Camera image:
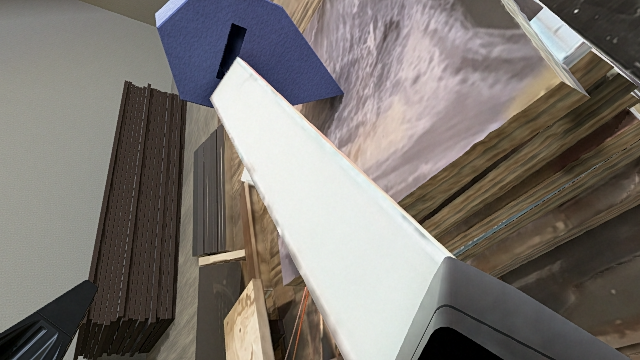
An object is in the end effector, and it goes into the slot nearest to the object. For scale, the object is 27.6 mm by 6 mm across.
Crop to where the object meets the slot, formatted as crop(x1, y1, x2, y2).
crop(110, 0, 340, 230)
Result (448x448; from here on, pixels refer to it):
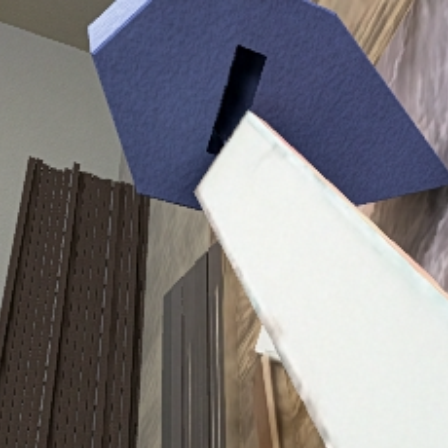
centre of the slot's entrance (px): [236, 104]
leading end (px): [229, 157]
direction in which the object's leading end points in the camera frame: [-0.40, -0.48, 0.78]
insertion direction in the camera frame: [-0.38, -0.50, 0.78]
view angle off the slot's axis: 15.2°
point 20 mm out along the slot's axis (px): [250, 122]
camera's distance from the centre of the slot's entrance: 20.8 cm
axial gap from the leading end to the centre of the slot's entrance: 1.6 mm
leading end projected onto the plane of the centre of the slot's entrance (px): [228, 155]
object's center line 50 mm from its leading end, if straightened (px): [268, 218]
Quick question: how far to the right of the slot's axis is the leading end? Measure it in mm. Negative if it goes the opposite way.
-3.9
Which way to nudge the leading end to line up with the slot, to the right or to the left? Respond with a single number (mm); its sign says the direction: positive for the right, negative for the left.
+3.9
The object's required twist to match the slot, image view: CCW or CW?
CCW
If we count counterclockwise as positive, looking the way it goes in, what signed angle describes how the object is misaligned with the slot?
-16.6°
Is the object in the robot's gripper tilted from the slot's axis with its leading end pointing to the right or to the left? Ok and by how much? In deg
left, 1.3°
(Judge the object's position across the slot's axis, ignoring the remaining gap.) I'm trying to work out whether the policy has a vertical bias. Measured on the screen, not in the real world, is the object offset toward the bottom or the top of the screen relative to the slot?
Bottom
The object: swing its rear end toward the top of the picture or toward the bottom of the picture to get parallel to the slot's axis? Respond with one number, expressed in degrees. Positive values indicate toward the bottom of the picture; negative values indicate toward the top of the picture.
+1.1
